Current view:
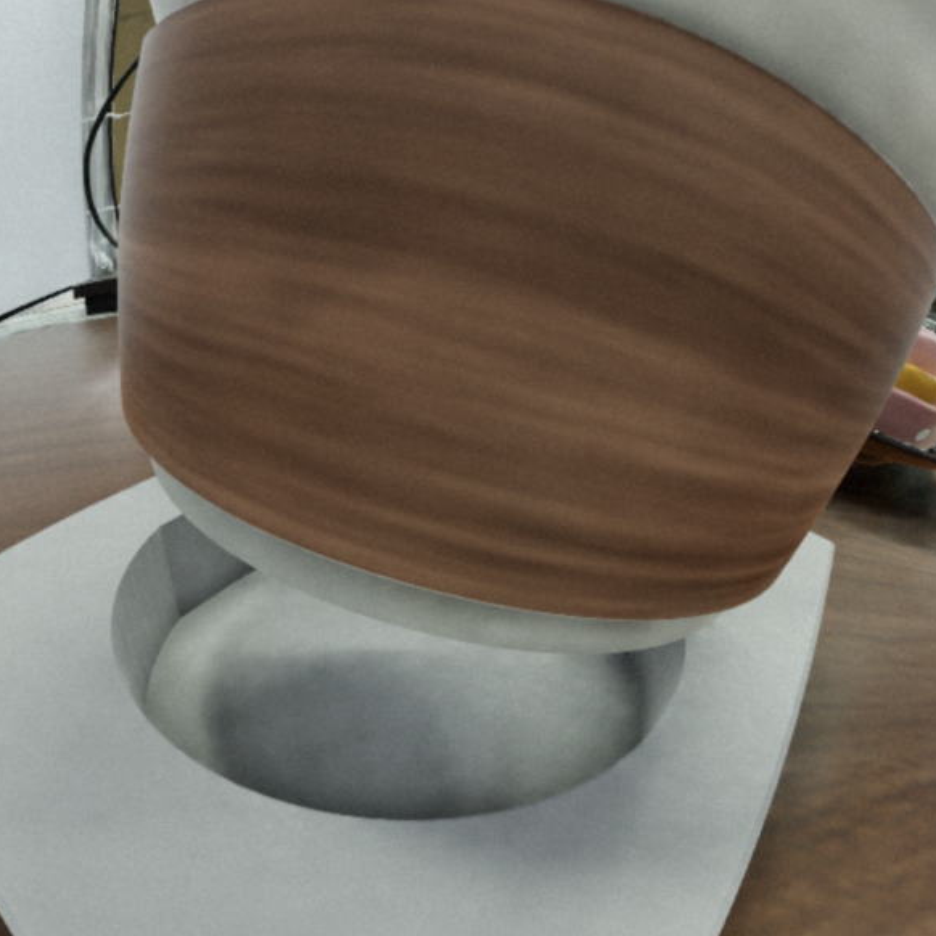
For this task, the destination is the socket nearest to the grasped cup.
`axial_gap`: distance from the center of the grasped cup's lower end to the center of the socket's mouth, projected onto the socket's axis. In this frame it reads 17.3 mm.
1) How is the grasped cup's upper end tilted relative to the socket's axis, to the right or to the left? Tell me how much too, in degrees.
Right, 8.0°

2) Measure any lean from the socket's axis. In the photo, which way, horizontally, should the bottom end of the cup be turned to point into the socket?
Right

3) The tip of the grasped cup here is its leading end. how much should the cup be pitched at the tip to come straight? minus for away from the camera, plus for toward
+2.4°

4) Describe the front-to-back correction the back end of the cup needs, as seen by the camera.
Leaning away from the camera

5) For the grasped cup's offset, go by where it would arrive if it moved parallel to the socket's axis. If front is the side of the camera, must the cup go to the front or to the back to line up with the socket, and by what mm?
To the back, 1 mm.

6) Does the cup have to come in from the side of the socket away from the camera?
No
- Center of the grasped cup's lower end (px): [462, 443]
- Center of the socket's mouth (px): [401, 566]
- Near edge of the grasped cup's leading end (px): [458, 653]
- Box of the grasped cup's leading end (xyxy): [150, 346, 734, 665]
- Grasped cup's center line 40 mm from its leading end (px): [567, 78]
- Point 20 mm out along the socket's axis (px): [411, 414]
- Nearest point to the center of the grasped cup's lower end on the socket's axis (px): [409, 436]
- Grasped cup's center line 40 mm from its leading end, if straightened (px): [502, 68]
